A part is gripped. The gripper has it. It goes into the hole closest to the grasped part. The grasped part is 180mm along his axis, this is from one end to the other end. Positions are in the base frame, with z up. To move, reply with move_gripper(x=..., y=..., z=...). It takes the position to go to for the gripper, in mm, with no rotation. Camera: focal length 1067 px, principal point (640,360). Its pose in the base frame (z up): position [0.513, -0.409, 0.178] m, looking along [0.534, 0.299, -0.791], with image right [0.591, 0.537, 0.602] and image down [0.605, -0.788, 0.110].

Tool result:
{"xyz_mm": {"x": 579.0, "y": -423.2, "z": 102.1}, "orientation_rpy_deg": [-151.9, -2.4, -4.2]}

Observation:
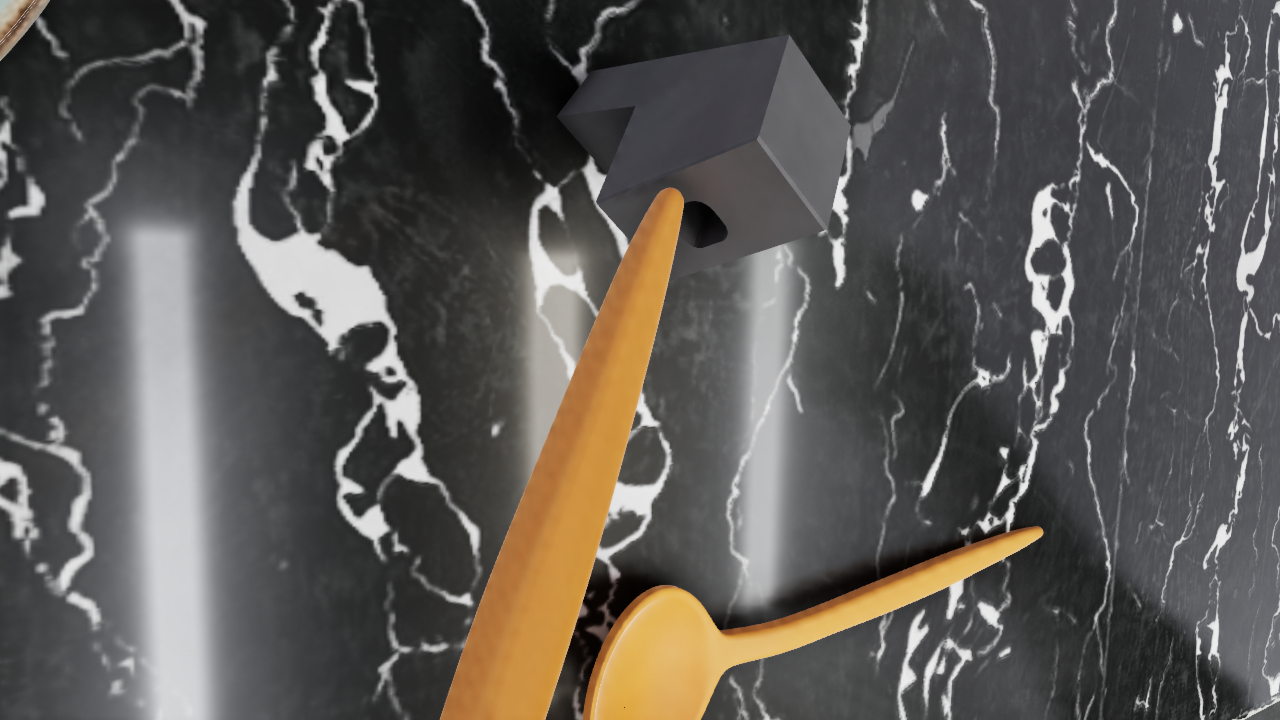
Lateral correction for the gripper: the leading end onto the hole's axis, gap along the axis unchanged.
move_gripper(x=587.5, y=-424.0, z=100.1)
